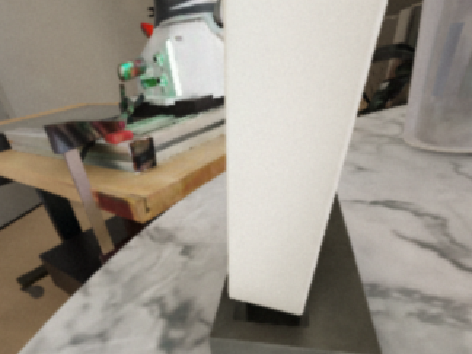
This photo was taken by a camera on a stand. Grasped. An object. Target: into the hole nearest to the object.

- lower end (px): (273, 274)
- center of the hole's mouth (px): (272, 291)
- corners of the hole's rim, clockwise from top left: (244, 263), (306, 266), (309, 327), (231, 320)
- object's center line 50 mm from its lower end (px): (307, 30)
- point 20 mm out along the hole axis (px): (273, 228)
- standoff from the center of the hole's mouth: 6.0 mm
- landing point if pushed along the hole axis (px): (273, 291)
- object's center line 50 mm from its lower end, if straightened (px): (280, 31)
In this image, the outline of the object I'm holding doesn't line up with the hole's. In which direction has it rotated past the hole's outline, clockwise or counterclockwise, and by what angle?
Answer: Clockwise, 9.2°.
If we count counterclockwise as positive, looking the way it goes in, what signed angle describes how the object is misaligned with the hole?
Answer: -9.2°
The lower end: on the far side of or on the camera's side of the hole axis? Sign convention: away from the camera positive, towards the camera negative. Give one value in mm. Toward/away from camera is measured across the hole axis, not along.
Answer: -0.1
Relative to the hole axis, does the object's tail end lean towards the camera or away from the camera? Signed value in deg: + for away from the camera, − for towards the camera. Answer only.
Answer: -6.1
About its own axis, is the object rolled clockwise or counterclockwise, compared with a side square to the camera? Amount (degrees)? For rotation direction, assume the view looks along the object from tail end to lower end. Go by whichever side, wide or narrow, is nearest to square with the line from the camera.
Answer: clockwise, 7.0°
